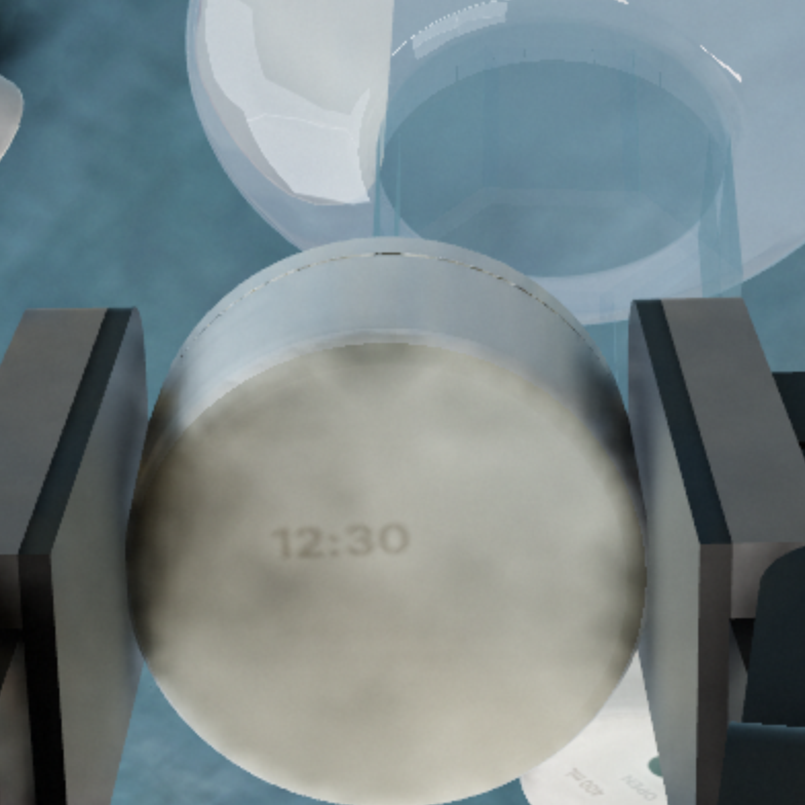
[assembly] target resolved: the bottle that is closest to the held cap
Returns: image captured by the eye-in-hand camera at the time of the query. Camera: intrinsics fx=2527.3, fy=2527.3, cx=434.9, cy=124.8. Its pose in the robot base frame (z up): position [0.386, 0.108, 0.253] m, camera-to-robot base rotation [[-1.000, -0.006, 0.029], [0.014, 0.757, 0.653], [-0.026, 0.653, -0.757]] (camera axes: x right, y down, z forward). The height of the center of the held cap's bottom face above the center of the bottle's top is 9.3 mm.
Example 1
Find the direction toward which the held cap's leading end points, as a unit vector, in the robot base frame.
[0.03, 0.40, -0.92]
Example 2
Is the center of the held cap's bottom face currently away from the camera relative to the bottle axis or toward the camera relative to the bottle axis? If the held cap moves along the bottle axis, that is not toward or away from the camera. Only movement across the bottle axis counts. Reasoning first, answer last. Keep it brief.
Leading end at (390, 460), bottle at (554, 324)
Gap along the axis ≈ 9.3 mm
Pushed straight on, it lands at (395, 357)
Its miss has a component of 36.8 px away from the camera
Scale that way ≈ 10.35 px/mm
Offset = 36.8 / 10.35 = 3.6 mm
So: away
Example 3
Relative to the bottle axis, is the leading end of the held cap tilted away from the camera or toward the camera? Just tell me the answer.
away
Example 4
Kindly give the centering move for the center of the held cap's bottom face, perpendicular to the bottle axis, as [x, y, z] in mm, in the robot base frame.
[-10.7, -3.4, 0.0]
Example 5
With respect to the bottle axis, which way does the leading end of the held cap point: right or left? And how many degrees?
left, 1°
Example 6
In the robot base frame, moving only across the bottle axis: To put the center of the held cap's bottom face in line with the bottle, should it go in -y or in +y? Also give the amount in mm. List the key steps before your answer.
Move right ≈ 10.7 mm, along [-1.00, 0.02, 0.00]
Move away from the camera ≈ -3.6 mm, along [0.02, 1.00, 0.00]
y: 10.7 × 0.02 + -3.6 × 1.0 = -3.4 mm
So: -y, 3.4 mm
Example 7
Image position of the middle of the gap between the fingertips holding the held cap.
(387, 488)
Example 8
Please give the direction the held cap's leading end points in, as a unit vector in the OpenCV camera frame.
[0.00, -0.30, 0.95]
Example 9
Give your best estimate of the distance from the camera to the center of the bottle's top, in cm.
17.1 cm
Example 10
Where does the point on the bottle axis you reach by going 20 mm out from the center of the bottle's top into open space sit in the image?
(557, 557)
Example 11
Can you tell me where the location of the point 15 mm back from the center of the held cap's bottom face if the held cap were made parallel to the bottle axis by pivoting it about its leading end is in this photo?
(380, 645)
